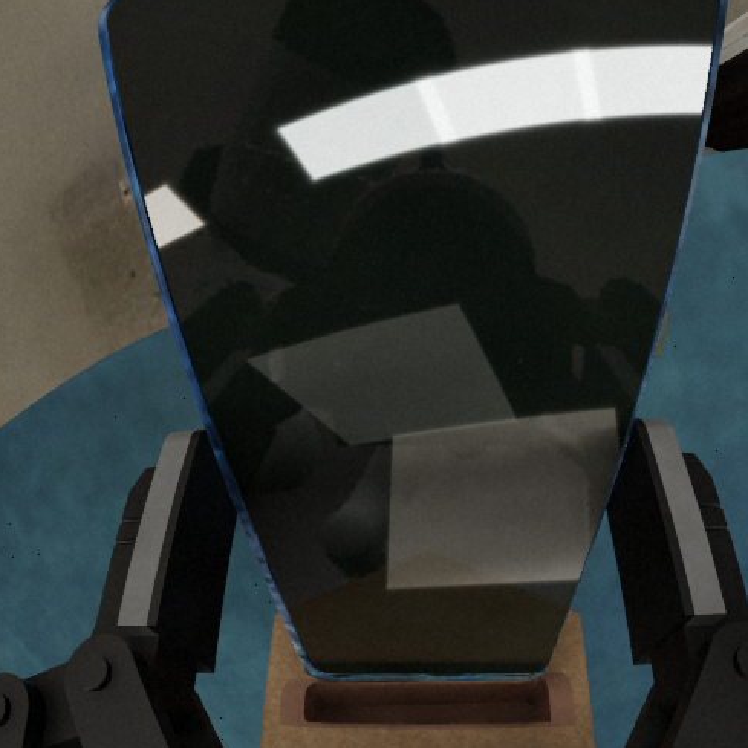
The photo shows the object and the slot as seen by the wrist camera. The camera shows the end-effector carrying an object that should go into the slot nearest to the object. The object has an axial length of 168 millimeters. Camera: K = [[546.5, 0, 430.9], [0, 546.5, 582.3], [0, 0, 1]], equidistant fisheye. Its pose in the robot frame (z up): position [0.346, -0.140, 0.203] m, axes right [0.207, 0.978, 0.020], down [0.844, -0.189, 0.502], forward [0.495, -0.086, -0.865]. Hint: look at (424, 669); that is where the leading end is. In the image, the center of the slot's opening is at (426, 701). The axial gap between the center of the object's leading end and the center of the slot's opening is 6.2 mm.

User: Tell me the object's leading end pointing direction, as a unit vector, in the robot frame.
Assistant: [0.89, -0.18, -0.41]

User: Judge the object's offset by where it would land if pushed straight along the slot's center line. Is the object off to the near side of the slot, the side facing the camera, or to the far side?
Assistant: far

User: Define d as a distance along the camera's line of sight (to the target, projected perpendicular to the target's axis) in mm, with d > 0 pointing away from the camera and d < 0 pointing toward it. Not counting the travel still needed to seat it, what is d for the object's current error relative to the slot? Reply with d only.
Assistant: 8.1

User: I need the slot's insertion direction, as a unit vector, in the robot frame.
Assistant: [0.84, -0.16, -0.52]

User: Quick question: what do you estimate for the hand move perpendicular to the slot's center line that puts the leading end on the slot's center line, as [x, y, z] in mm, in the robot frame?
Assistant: [4.2, -0.4, 6.9]

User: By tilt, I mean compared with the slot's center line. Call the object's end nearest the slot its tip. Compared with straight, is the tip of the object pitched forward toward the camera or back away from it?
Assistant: The tip is pitched forward toward the camera.

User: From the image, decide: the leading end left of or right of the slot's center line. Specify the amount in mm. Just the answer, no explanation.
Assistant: left, 0.3 mm

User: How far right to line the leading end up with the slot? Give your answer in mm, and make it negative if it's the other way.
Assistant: 0.3
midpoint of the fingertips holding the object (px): (417, 444)
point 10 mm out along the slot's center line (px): (426, 691)
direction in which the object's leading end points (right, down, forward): [0.00, 0.58, 0.81]
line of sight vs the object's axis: 26°
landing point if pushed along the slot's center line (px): (425, 676)
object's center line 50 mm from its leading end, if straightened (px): (421, 593)
